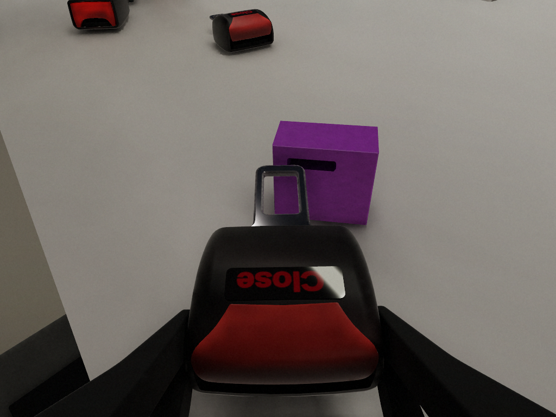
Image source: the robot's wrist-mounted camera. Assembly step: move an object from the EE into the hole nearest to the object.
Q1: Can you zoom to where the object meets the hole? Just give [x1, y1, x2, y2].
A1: [150, 60, 400, 310]
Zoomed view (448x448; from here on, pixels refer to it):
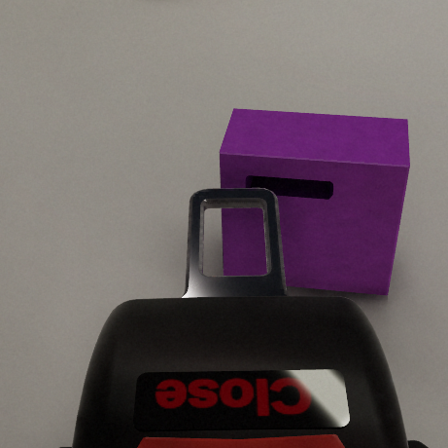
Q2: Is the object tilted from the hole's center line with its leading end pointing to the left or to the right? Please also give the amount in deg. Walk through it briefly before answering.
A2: Leading end at [233, 191]
50 mm back along its center line: [237, 367]
If it were straight, that would be at [188, 352]
The difference has a component of 50.9 px to the right
At about 5.65 px/mm, that's 50.9 / 5.65 = 9.0 mm
Its back end leans asin(9.0 / 50) = 10° that way, so its leading end points to the left
=> Left, 10°
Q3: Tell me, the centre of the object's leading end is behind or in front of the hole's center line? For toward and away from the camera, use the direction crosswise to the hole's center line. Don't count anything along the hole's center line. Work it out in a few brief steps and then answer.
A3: Leading end at [233, 191], hole at [288, 187]
Gap along the axis ≈ 18.4 mm
Pushed straight in, it lands at [245, 149]
Its miss has a component of 27.4 px toward the viewer
Scale that way ≈ 3.36 px/mm
Offset = 27.4 / 3.36 = 8.2 mm
=> In front
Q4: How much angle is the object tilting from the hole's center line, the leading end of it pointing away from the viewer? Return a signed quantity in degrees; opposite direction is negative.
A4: -2
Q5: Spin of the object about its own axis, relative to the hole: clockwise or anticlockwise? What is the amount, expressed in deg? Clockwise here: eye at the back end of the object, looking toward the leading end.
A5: Clockwise, 1°
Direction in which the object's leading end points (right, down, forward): [-0.01, -0.70, 0.71]
